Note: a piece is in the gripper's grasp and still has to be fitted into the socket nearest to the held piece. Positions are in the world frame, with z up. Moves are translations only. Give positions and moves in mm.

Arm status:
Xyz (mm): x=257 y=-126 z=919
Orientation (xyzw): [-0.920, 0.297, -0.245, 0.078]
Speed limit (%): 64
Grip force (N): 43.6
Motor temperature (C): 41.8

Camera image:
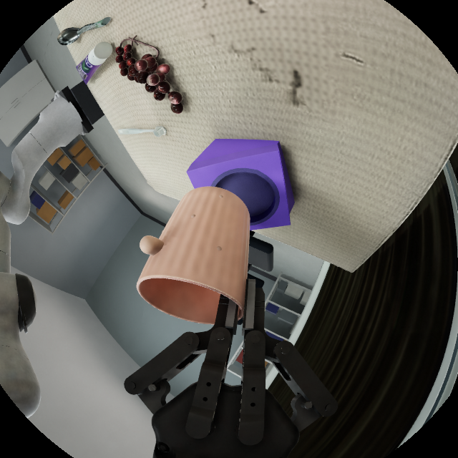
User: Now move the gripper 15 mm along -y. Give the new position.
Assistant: x=257 y=-141 z=919
